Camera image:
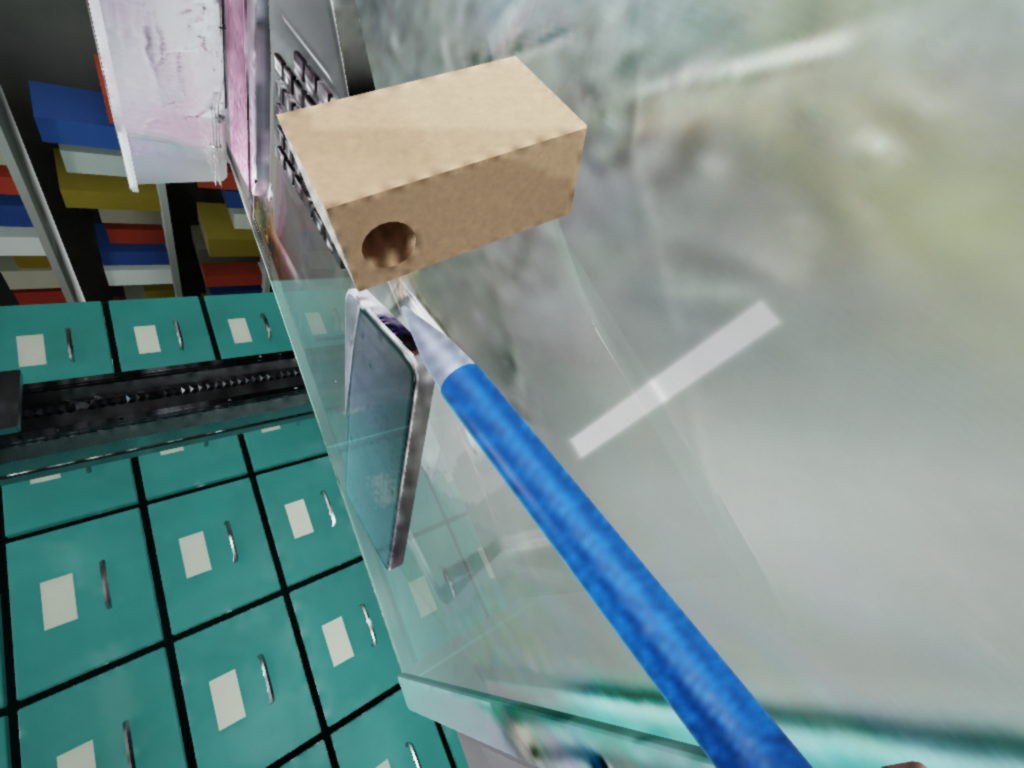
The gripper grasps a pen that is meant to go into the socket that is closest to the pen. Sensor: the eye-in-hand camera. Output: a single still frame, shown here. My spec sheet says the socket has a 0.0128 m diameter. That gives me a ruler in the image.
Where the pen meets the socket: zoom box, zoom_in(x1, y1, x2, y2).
zoom_in(240, 130, 620, 510)
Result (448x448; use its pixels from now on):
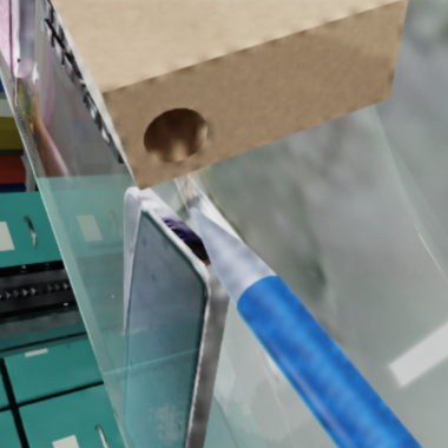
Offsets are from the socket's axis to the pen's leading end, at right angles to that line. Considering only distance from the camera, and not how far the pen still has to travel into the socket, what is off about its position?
It is too close to the camera
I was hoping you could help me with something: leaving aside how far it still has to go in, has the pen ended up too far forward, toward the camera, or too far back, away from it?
forward
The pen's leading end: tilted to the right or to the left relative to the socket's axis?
left
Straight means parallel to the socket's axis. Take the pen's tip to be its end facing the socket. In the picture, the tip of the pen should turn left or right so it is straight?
right
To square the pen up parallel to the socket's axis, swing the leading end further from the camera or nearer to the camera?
nearer
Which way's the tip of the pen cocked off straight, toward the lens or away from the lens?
Away
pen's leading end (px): (192, 209)
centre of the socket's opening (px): (176, 136)
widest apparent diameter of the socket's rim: 66 px
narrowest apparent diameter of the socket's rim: 51 px
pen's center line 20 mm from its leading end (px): (254, 288)
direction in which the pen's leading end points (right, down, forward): [-0.58, -0.67, 0.46]
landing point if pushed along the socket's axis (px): (147, 127)
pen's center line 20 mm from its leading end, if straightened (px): (243, 301)
